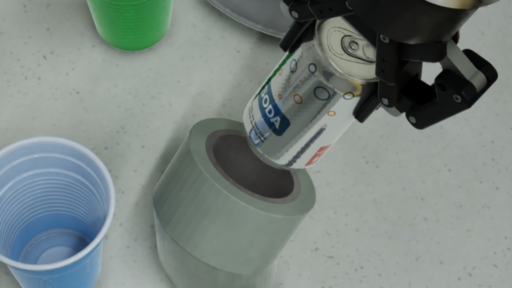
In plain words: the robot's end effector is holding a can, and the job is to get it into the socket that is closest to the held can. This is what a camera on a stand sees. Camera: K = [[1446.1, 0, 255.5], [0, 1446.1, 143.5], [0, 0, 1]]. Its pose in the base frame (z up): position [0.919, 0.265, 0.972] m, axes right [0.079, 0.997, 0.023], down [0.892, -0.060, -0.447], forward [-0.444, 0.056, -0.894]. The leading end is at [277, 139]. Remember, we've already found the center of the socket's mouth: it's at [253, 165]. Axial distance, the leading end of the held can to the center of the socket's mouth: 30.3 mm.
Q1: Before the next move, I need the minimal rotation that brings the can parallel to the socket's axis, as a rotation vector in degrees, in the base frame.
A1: [-8, -17, 7]
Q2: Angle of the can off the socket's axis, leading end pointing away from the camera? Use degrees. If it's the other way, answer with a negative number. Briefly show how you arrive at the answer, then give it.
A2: If it were straight, the can would be seen about 62° from end-on
It's seen about 43° from end-on
Its back end leans 62 - 43 = 19° toward the camera, so its leading end points away from the camera
Final answer: 19
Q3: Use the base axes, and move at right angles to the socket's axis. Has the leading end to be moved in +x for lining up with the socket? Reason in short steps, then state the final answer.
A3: Move right ≈ -3.2 mm, along [0.56, 0.80, -0.22]
Move away from the camera ≈ 8.1 mm, along [-0.72, 0.34, -0.60]
x: -3.2 × 0.56 + 8.1 × -0.72 = -7.6 mm
Final answer: No
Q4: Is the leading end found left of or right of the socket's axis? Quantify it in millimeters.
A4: 3.2 mm right
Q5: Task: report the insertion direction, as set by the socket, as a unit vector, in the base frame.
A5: [0.40, -0.49, -0.77]
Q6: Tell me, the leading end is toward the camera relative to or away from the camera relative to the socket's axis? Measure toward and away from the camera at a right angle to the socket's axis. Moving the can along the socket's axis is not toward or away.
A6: Toward
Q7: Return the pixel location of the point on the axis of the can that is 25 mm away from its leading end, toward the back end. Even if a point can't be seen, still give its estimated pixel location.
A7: [295, 117]
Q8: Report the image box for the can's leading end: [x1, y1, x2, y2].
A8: [243, 107, 310, 171]
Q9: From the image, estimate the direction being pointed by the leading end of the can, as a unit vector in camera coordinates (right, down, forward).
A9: [-0.42, 0.52, 0.74]
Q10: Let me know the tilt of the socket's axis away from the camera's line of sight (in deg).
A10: 60
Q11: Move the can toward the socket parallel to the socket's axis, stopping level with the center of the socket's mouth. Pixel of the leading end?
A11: [254, 173]
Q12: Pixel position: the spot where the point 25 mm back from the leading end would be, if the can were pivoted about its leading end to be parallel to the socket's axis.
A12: [297, 109]
